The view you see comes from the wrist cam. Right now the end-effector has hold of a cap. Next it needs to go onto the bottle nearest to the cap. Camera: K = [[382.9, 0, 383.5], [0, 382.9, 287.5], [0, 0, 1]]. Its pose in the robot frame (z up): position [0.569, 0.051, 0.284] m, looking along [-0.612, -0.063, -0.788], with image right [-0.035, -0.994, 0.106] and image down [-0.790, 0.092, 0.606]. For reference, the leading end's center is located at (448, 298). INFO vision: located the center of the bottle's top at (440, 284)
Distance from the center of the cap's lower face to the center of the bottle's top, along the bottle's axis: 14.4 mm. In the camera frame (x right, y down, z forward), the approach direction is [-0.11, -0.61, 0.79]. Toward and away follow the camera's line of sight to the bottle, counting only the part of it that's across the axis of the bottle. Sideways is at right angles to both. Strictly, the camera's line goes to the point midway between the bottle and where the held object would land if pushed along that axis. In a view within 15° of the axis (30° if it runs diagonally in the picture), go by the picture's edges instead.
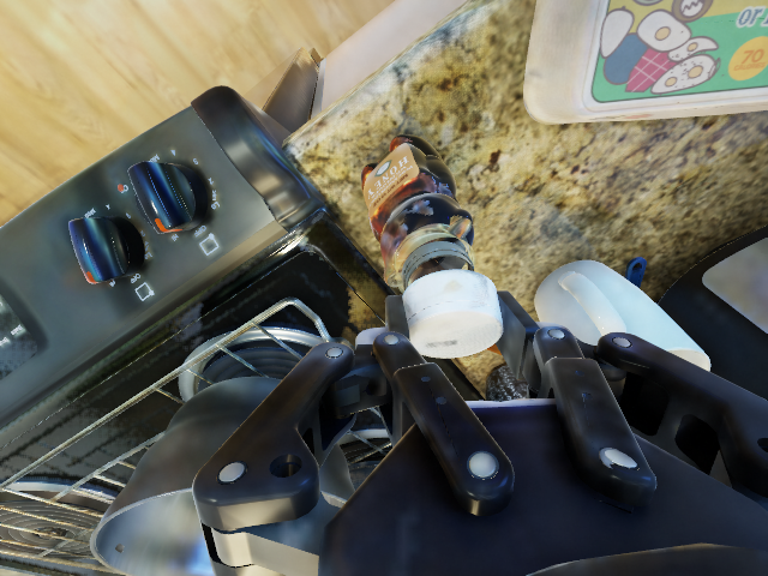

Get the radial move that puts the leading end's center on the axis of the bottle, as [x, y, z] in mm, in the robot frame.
[-3.0, -0.3, 0.0]
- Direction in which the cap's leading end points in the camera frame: [-0.03, -0.80, 0.60]
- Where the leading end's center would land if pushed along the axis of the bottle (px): (440, 279)
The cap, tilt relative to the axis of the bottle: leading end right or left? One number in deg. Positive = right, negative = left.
10
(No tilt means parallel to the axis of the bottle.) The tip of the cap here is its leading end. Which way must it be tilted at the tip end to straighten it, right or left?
left
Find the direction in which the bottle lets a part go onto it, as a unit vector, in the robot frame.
[0.00, 0.00, -1.00]
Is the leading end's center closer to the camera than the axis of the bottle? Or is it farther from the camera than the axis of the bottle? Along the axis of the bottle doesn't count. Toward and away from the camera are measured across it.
Closer
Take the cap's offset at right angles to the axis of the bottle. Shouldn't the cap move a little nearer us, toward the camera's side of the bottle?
No
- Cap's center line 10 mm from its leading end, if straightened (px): (453, 313)
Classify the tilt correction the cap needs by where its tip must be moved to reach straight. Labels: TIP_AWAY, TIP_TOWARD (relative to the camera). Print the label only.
TIP_AWAY
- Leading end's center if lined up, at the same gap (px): (448, 304)
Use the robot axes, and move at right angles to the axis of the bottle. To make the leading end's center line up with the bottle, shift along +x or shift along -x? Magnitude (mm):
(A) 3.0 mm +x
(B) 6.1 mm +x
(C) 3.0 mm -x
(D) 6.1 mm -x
C
